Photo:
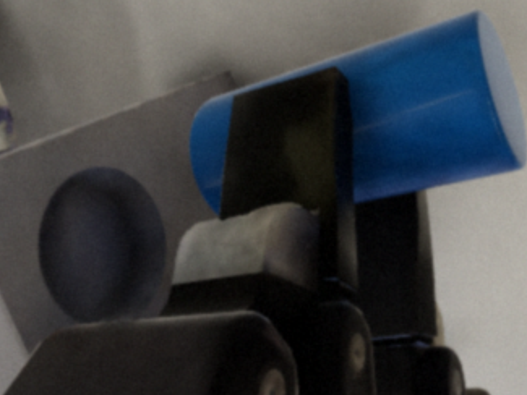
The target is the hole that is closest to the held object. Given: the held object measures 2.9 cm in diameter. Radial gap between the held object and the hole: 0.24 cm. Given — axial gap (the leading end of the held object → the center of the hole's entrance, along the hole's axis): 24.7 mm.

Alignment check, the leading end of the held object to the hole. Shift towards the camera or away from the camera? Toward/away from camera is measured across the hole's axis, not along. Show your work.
Leading end at (233, 160), hole at (109, 244)
Gap along the axis ≈ 24.7 mm
Pushed straight in, it lands at (149, 182)
Its miss has a component of 51.5 px away from the camera
Scale that way ≈ 3.36 px/mm
Offset = 51.5 / 3.36 = 15.3 mm
Final answer: Towards

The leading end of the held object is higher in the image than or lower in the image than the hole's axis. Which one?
Higher
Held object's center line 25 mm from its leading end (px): (331, 134)
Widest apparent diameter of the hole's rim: 162 px
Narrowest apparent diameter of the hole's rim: 127 px
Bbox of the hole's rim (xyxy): [38, 167, 166, 328]
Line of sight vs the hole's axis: 43°
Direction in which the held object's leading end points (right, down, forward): [-0.86, 0.25, 0.44]
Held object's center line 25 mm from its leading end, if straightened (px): (332, 134)
